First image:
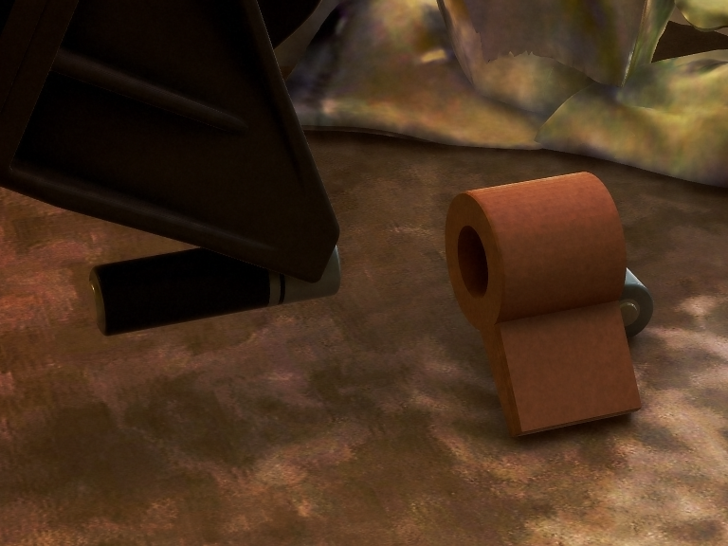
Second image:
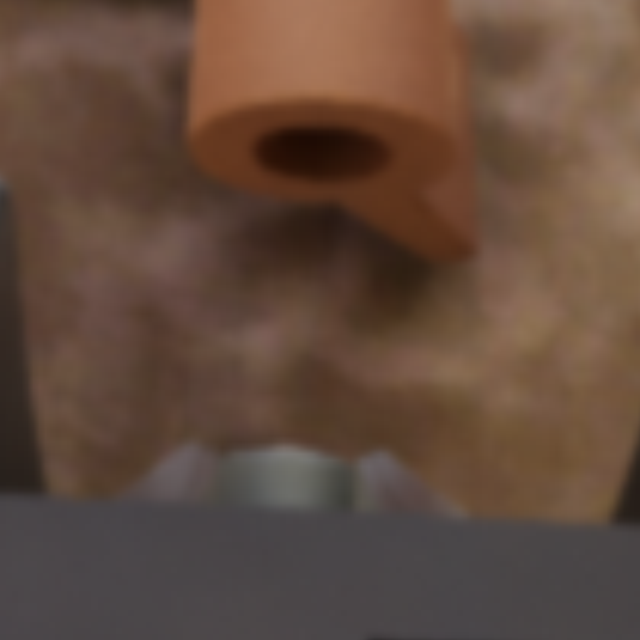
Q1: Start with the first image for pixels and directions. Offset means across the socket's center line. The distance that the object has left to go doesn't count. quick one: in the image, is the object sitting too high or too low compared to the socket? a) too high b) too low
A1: a

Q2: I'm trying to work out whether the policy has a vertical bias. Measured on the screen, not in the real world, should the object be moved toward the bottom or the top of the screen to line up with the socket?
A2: Bottom

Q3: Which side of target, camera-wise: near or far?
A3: Far.
